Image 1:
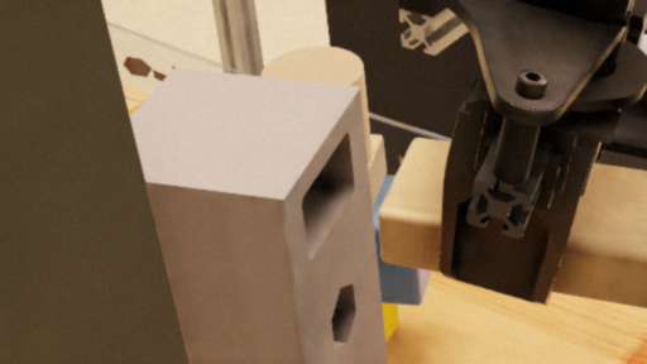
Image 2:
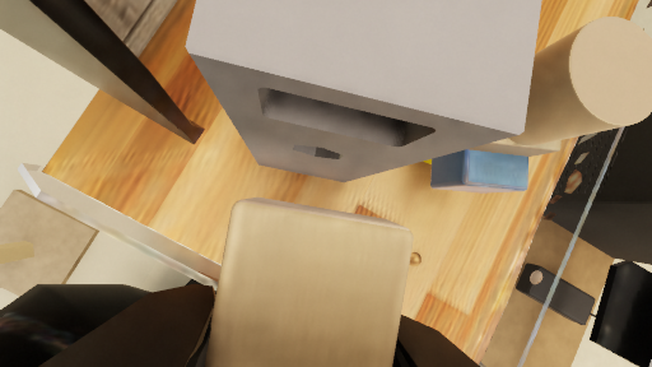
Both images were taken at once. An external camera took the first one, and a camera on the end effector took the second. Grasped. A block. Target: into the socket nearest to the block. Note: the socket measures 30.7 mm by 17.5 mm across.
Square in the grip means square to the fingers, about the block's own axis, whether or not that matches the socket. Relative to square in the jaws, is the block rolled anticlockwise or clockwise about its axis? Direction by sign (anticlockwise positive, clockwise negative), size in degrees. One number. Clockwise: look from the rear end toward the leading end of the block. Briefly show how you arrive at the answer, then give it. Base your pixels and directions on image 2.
Across its leading end, its midline runs from [242, 196] to [402, 223]
Square in the fingers, that would run from [241, 196] to [399, 222]
So it's rolled about 6° anticlockwise
Answer: 6

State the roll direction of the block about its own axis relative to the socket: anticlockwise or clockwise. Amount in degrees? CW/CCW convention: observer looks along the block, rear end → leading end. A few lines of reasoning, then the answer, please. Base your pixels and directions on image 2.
Across its leading end, its midline runs from [242, 196] to [402, 223]
Matched to the socket, that would run from [241, 196] to [400, 222]
So it's rolled about 5° anticlockwise
Answer: anticlockwise, 5 degrees

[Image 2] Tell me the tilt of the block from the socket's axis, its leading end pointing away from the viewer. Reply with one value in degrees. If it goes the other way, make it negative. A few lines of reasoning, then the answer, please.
Leading end at [323, 210]
20 mm back along its center line: [304, 322]
If it were straight, that would be at [302, 324]
The difference has a component of 2.9 px away from the viewer
At about 2.25 px/mm, that's 2.9 / 2.25 = 1.3 mm
Its rear end leans asin(1.3 / 20) = 4° that way, so its leading end points toward the viewer
Answer: -4

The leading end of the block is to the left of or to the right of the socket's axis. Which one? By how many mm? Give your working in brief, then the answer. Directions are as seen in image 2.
Leading end at [323, 210], socket at [341, 122]
Gap along the axis ≈ 16.8 mm
Pushed straight in, it lands at [341, 119]
Its miss has a component of 1.1 px to the left
Scale that way ≈ 5.39 px/mm
Offset = 1.1 / 5.39 = 0.2 mm
Answer: left, 0.2 mm

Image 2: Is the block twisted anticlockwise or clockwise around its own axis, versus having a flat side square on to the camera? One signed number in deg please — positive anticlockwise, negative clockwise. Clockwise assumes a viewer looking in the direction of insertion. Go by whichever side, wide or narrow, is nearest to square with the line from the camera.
-3

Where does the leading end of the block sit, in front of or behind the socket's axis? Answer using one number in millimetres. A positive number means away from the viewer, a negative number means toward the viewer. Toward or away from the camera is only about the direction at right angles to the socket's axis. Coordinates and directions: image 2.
-2.0

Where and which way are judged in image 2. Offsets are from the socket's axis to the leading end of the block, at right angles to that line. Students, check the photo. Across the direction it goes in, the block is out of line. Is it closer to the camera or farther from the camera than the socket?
Closer
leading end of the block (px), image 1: [396, 198]
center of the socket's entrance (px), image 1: [329, 195]
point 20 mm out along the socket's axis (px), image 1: [411, 205]
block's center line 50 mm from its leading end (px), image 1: [616, 234]
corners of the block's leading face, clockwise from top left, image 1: [413, 133], [415, 185], [379, 264], [375, 212]
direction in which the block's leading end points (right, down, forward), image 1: [-0.94, -0.15, 0.30]
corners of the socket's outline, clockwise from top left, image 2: [256, 85], [440, 129], [399, 147], [263, 116]
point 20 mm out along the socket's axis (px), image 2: [321, 227]
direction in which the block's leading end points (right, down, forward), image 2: [0.17, -0.98, 0.02]
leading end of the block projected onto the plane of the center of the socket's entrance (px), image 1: [327, 189]

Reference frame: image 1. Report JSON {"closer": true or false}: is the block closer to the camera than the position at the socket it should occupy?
{"closer": true}
